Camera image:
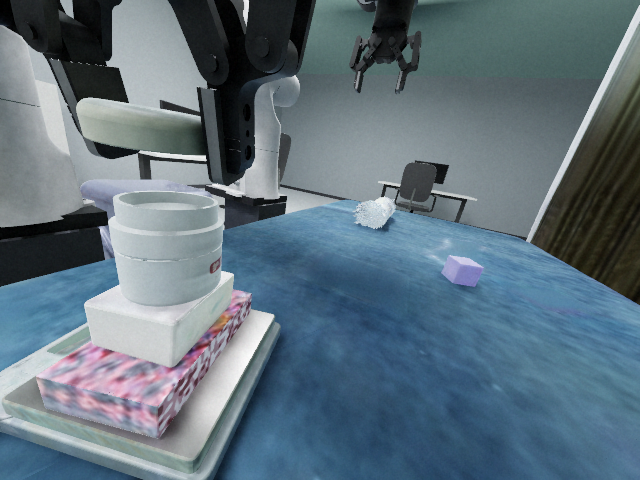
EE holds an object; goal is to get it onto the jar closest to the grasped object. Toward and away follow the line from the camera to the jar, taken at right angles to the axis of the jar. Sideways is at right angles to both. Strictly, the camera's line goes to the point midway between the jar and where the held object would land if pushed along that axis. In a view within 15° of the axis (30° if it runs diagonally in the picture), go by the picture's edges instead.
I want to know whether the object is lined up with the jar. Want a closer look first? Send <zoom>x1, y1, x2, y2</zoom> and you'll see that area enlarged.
<zoom>60, 10, 310, 260</zoom>
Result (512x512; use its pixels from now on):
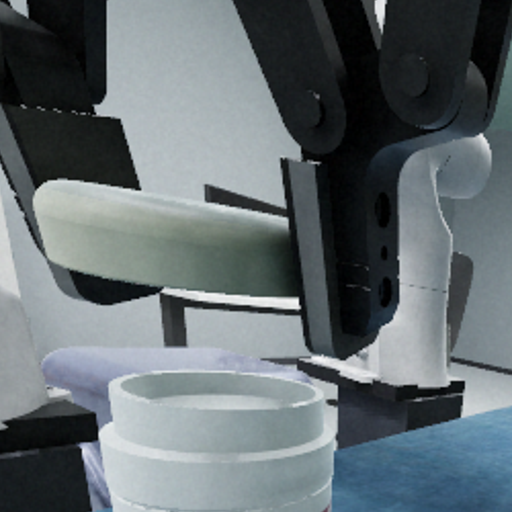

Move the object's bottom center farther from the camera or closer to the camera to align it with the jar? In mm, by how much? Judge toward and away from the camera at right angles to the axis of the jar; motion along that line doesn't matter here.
Unclear from this view: somewhere between 9.0 mm closer and 2.0 mm farther. I'd look again from closer, or from another side.

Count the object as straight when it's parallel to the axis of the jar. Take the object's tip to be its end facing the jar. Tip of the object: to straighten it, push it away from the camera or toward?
Toward

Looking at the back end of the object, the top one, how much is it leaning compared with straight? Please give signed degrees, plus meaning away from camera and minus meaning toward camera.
-5.9°

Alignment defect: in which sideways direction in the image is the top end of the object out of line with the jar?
Left

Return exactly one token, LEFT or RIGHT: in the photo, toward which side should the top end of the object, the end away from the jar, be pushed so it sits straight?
RIGHT
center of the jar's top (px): (227, 387)
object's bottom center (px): (218, 275)
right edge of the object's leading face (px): (344, 289)
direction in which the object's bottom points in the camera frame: [-0.17, 0.89, 0.43]
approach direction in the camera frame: [-0.16, 0.93, 0.32]

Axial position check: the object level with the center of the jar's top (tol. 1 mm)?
no
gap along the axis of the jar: 26.2 mm
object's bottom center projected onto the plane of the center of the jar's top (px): (225, 387)
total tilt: 6.5 degrees
